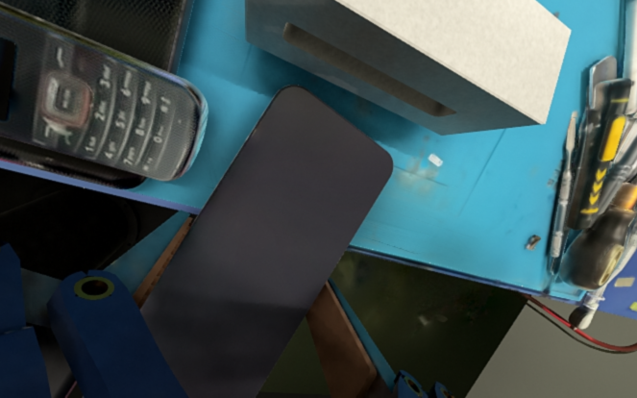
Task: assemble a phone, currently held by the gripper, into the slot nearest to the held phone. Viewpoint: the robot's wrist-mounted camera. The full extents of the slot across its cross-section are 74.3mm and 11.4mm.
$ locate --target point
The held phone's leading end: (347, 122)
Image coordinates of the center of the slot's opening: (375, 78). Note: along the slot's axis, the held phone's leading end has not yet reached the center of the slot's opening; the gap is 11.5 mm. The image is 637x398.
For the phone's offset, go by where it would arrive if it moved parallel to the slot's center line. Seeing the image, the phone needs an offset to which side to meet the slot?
The right

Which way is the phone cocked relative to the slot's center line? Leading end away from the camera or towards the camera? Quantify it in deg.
0 deg

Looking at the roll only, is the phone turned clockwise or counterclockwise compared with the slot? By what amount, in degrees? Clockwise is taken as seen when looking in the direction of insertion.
clockwise, 4 deg

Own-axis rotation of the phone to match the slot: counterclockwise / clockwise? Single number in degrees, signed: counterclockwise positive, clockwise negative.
4

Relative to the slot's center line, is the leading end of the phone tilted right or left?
right

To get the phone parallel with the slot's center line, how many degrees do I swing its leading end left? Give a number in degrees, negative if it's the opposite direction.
14

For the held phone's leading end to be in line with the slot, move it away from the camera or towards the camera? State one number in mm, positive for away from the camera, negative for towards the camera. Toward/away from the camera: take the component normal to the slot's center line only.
-28

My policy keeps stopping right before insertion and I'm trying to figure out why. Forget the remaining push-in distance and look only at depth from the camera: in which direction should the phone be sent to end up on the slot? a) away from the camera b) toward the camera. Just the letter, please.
b
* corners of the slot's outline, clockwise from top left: (286, 20), (458, 113), (436, 117), (281, 39)
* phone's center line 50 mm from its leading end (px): (294, 207)
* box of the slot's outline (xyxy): [281, 20, 458, 117]
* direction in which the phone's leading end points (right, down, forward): [0.53, -0.85, 0.03]
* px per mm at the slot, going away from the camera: 1.3
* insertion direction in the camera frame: [0.32, -0.95, 0.05]
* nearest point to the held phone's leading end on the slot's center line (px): (366, 106)
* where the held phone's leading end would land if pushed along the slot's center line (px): (354, 101)
